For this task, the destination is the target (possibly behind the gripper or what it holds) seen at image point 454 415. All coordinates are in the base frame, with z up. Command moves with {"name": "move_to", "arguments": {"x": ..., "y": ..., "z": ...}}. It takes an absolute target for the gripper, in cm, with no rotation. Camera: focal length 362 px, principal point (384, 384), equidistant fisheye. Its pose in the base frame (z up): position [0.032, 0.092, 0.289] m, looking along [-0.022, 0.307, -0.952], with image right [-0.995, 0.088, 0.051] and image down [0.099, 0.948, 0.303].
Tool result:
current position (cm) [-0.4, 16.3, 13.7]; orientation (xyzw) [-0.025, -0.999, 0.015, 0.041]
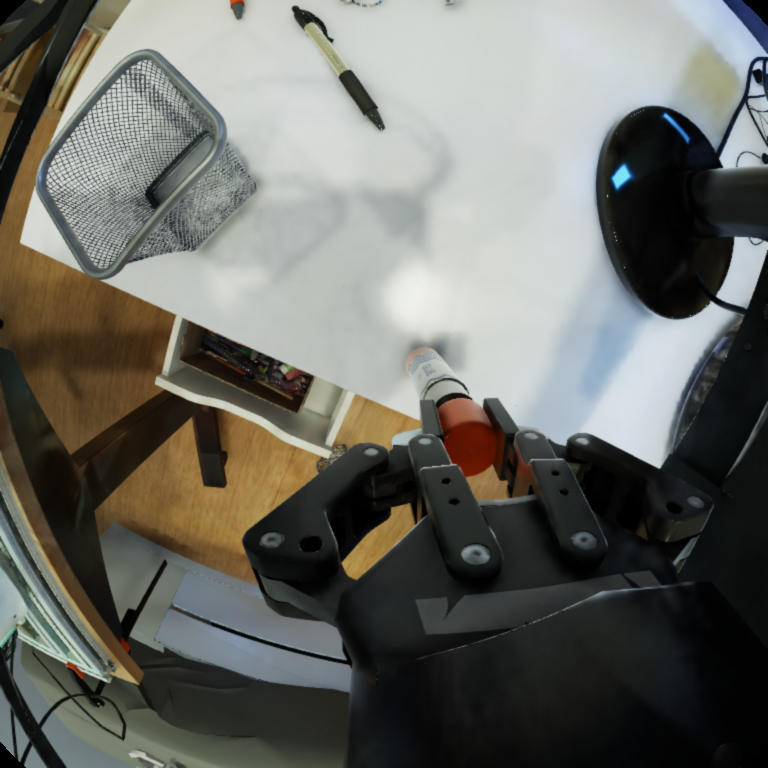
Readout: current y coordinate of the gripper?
16.3 cm
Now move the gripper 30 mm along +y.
{"name": "move_to", "arguments": {"x": -0.4, "y": 19.3, "z": 13.7}}
